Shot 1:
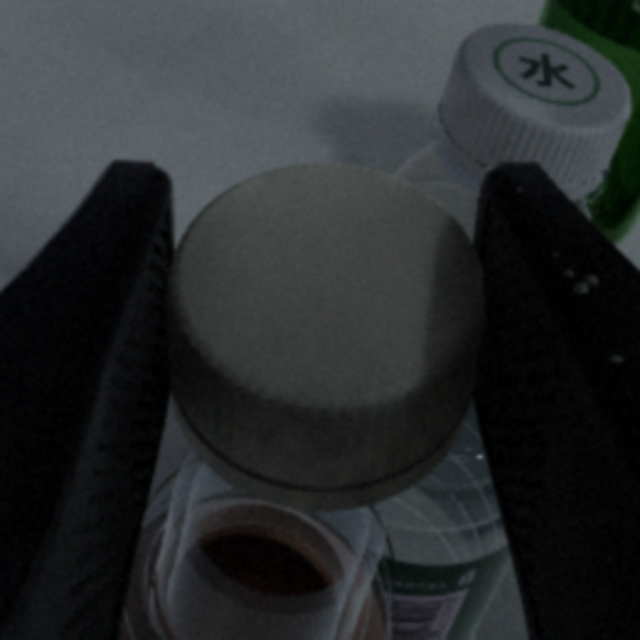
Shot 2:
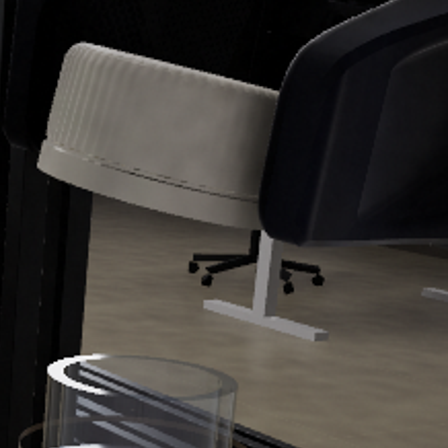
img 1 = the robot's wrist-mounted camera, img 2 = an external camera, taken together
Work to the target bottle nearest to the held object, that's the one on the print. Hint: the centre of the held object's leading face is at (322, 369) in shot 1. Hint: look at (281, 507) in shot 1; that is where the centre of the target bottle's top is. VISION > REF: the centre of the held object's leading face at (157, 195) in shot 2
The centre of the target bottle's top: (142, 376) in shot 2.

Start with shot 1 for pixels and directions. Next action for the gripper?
Swing the held object's tail end 8° right and 6° away from the camera, pivoting on its lower end. Then push it straight on.
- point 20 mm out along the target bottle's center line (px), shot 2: (156, 225)
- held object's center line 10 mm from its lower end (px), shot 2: (178, 117)
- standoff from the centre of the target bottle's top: 2.4 cm
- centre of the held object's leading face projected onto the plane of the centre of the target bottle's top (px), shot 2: (140, 376)
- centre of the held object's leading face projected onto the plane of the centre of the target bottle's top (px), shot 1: (282, 505)
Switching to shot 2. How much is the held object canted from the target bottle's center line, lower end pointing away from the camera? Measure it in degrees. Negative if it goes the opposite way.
1
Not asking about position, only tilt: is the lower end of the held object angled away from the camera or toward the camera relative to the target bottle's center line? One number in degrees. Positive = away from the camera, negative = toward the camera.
1
